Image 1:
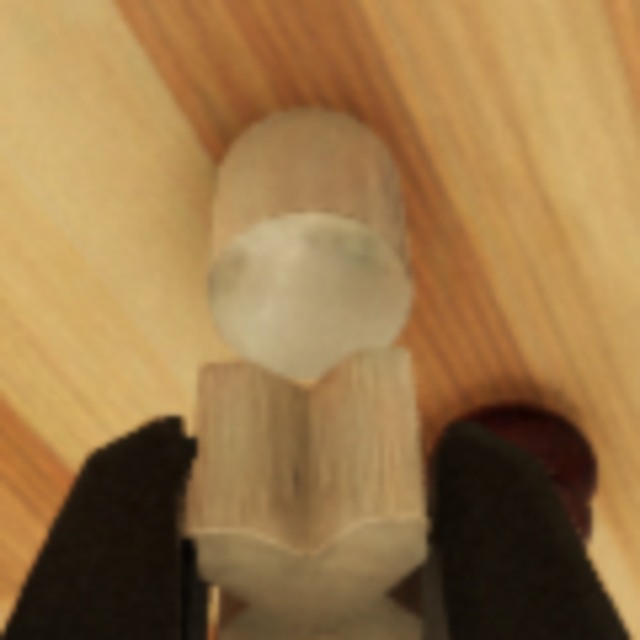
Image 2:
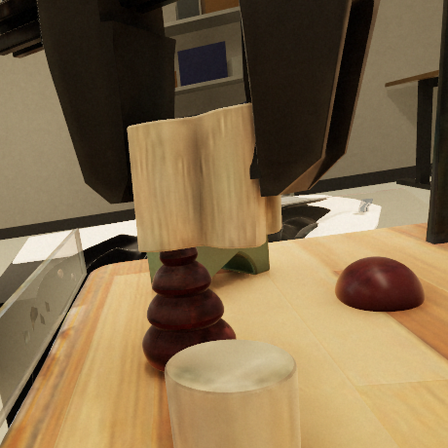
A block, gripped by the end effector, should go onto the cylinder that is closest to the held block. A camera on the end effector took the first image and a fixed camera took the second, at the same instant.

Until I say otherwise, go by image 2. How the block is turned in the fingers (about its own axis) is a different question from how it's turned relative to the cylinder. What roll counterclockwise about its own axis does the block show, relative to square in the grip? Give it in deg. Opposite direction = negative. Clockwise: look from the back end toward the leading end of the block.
+7

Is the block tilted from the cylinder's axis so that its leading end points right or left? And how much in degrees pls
Left, 2°

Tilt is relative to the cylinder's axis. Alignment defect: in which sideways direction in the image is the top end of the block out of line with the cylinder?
Right

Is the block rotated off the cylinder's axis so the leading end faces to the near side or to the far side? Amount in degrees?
Near side, 4°

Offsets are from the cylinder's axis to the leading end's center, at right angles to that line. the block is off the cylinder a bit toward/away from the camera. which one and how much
toward, 1 mm

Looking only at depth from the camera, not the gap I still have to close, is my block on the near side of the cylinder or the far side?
It's on the near side.
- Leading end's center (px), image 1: [314, 431]
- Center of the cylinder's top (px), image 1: [310, 301]
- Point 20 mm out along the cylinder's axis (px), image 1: [311, 393]
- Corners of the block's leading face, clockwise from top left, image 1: [194, 361], [411, 343], [418, 492], [231, 506]
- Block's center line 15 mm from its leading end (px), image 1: [315, 530]
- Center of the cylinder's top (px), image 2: [227, 362]
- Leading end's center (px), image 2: [212, 240]
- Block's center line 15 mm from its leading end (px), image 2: [208, 166]
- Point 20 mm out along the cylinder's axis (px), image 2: [220, 278]
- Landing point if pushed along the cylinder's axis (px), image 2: [224, 365]
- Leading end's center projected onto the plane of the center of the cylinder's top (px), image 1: [312, 292]
